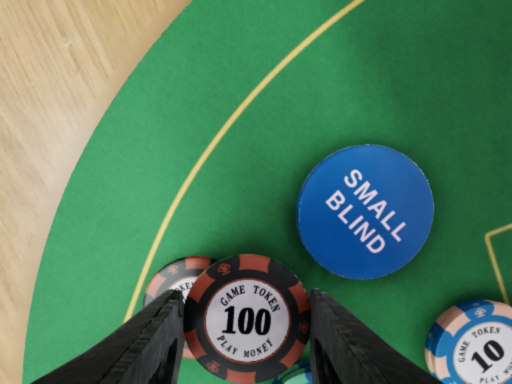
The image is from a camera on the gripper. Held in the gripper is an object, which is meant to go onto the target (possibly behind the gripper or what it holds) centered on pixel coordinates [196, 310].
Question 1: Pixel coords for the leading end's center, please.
(247, 316)
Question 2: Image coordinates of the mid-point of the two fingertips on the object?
(247, 307)
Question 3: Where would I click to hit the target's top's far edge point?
(186, 359)
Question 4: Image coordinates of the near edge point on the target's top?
(205, 259)
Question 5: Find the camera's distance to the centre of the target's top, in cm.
11.7 cm
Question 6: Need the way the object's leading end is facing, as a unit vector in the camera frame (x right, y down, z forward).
[-0.02, -0.03, 1.00]
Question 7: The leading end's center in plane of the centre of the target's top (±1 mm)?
no
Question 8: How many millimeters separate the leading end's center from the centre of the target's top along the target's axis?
15.0 mm
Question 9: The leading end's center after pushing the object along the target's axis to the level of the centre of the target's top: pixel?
(248, 293)
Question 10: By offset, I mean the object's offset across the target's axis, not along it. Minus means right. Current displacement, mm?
-17.5 mm
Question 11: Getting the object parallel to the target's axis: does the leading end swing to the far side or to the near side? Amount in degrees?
5 degrees to the near side
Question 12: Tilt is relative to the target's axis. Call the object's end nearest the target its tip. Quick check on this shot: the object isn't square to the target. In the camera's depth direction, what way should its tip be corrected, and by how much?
Toward the camera, 5°
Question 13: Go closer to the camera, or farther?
Farther.
